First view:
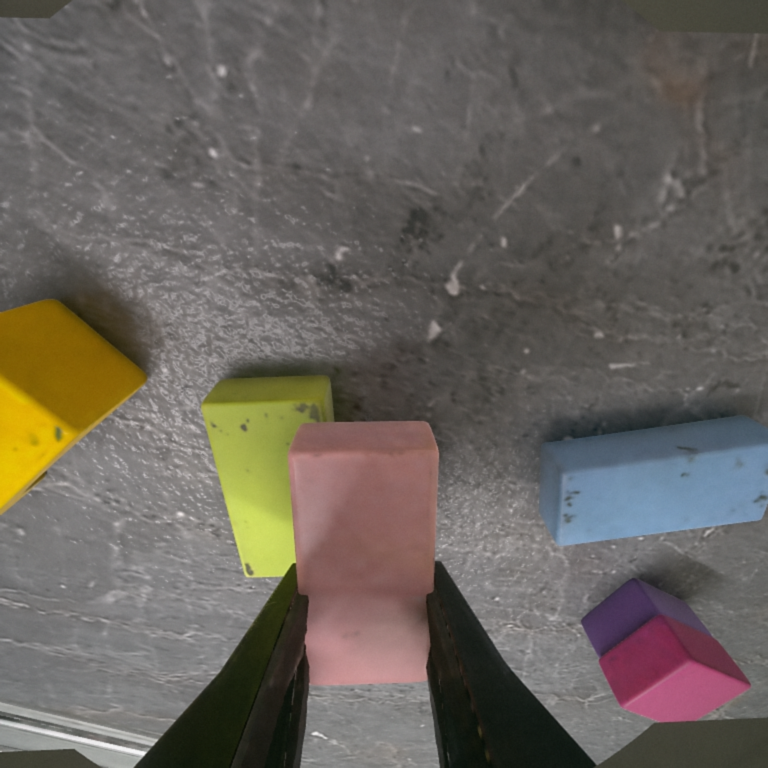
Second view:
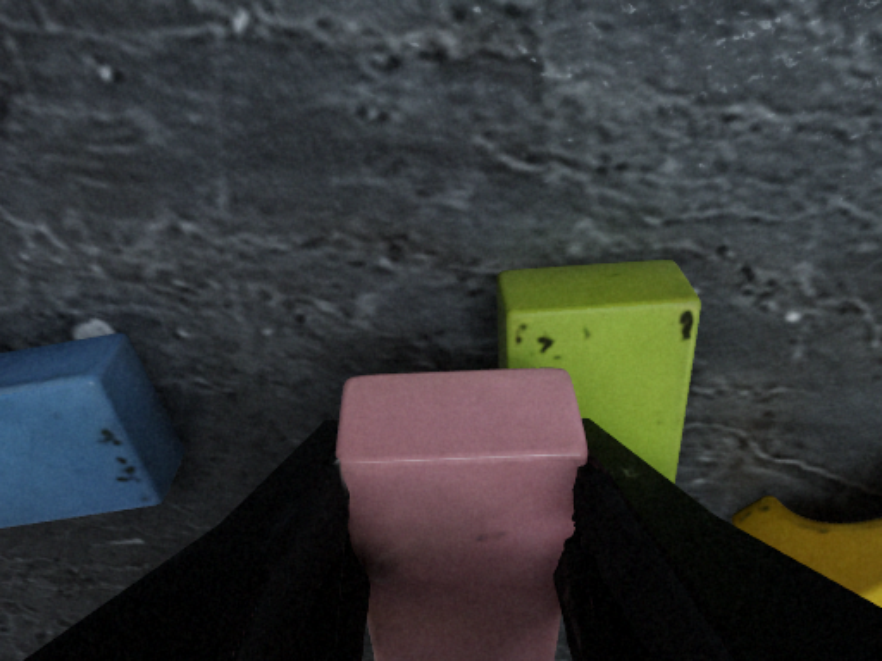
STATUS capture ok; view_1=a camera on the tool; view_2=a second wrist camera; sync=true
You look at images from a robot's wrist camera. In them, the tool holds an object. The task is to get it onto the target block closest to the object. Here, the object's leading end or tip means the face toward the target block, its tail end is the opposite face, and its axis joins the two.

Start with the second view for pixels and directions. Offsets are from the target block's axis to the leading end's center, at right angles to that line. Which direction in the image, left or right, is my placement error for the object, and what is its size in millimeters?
Left, 23.3 mm
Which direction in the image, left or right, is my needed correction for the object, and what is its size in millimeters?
Right, 23.3 mm
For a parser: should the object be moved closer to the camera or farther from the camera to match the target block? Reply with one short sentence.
It should be moved farther from the camera.
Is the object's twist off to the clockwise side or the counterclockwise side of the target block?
clockwise
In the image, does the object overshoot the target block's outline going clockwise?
Yes.
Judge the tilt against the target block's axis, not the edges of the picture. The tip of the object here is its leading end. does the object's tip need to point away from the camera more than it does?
yes
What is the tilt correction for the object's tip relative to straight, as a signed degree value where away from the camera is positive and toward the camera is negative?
+9°
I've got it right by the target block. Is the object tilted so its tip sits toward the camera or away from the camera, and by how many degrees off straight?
Tip toward the camera, 9°
